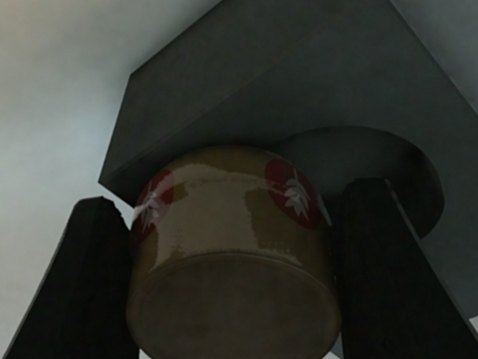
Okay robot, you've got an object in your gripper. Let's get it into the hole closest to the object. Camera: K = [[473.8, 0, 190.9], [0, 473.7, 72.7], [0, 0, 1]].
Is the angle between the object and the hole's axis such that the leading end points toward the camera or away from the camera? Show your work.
If it were straight, the object would be seen about 50° from end-on
It's seen about 46° from end-on
Its back end leans 50 - 46 = 4° toward the camera, so its leading end points away from the camera
Final answer: Away

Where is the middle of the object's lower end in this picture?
[230, 219]

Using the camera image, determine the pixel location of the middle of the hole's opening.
[330, 210]

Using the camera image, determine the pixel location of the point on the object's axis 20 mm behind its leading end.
[231, 318]

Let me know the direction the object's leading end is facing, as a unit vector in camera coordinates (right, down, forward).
[0.06, -0.48, 0.88]

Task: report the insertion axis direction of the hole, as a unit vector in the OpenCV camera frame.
[0.06, -0.54, 0.84]

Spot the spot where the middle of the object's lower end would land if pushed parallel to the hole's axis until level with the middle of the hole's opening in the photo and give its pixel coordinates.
[230, 213]
